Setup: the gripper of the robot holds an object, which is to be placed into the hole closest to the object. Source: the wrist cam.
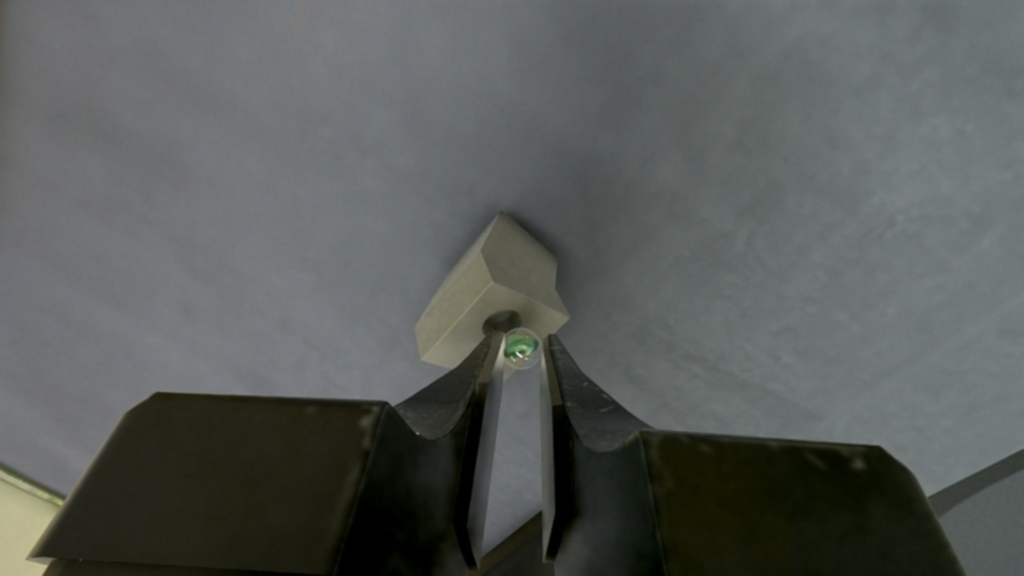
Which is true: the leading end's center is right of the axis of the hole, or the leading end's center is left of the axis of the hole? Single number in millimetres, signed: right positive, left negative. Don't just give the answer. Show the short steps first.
Leading end at (515, 331), hole at (502, 325)
Gap along the axis ≈ 4.5 mm
Pushed straight in, it lands at (511, 322)
Its miss has a component of 9.4 px right
Scale that way ≈ 2.83 px/mm
Offset = 9.4 / 2.83 = 3.3 mm
=> +3.3

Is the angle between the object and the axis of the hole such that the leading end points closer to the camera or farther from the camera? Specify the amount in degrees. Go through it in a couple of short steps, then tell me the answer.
Leading end at (515, 331)
10 mm back along its center line: (523, 356)
If it were straight, that would be at (524, 353)
The difference has a component of 2.9 px farther from the camera
At about 1.79 px/mm, that's 2.9 / 1.79 = 1.6 mm
Its back end leans asin(1.6 / 10) = 9° that way, so its leading end points closer to the camera
=> 9° closer
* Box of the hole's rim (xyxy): [482, 309, 522, 339]
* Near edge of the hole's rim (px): (496, 311)
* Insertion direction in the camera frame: [-0.29, -0.65, 0.70]
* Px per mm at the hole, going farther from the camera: 1.8
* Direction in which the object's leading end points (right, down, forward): [-0.28, -0.77, 0.58]
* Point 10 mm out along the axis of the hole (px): (510, 346)
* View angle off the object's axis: 60°
